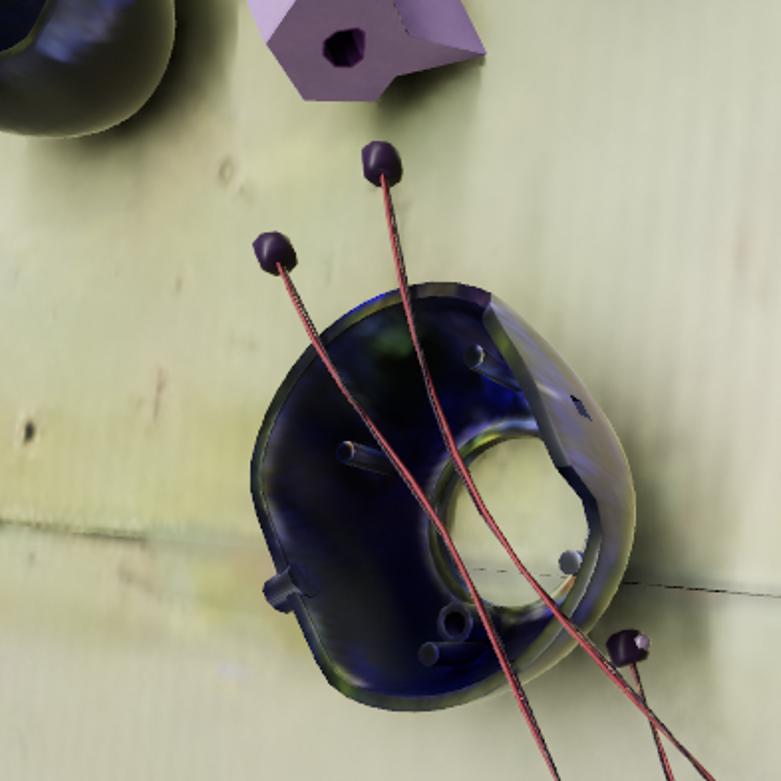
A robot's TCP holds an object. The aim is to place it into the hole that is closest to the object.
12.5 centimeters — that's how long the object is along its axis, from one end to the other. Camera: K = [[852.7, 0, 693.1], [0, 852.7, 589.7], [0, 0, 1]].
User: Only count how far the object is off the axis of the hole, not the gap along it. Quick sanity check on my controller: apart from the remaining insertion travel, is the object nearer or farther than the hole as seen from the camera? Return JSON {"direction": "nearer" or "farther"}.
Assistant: {"direction": "farther"}
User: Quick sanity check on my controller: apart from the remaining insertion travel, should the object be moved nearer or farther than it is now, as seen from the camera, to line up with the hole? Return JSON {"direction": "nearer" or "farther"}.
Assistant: {"direction": "nearer"}
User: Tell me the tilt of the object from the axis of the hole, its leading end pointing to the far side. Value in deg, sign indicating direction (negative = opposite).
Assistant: 0
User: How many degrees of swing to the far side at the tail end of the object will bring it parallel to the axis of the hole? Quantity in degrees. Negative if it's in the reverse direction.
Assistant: 0
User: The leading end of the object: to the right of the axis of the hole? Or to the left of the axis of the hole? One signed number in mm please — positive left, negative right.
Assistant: -2.5
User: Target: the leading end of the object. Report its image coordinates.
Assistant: (623, 632)
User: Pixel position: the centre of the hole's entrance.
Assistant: (344, 47)
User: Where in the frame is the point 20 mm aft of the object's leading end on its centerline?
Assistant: (664, 751)
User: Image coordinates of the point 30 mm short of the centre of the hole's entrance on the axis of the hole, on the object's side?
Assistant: (401, 176)
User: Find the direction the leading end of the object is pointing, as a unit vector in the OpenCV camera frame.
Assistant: [-0.33, -0.92, 0.20]
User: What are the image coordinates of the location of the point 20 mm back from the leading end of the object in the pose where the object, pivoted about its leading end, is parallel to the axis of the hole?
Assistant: (675, 746)
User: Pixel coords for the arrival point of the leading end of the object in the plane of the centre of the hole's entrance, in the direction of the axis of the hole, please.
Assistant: (365, 63)
